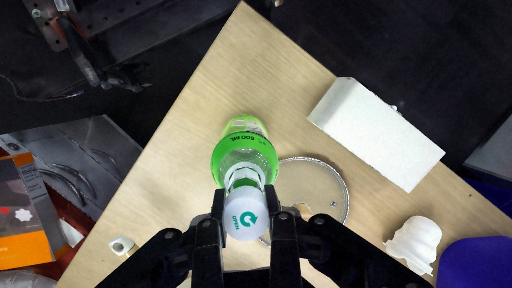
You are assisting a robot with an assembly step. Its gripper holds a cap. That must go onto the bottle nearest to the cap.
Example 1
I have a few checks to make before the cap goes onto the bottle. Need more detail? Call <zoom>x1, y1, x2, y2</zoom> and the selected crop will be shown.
<zoom>190, 150, 290, 250</zoom>
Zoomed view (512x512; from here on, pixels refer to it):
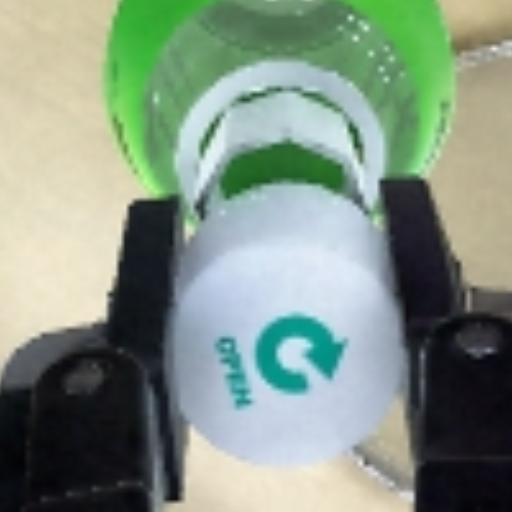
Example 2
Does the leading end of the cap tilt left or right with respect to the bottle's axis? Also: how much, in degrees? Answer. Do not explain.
0°
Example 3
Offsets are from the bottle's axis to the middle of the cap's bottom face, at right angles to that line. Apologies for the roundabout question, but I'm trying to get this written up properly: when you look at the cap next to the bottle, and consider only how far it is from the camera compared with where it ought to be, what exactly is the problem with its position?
It's too far from the camera
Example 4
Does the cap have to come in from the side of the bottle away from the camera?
Yes
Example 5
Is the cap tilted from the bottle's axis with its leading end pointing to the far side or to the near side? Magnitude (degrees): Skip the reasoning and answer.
far side, 5°
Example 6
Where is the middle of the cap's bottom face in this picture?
(286, 286)
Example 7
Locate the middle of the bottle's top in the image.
(282, 212)
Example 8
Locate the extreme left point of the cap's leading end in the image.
(176, 289)
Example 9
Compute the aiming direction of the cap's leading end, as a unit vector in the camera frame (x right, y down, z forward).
[-0.04, -0.15, 0.99]
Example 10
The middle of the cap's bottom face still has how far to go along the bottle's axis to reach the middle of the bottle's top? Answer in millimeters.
8.9 mm
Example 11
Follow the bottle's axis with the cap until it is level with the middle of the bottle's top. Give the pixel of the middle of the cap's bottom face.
(286, 256)
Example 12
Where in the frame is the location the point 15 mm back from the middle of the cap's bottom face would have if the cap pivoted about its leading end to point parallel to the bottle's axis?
(287, 344)
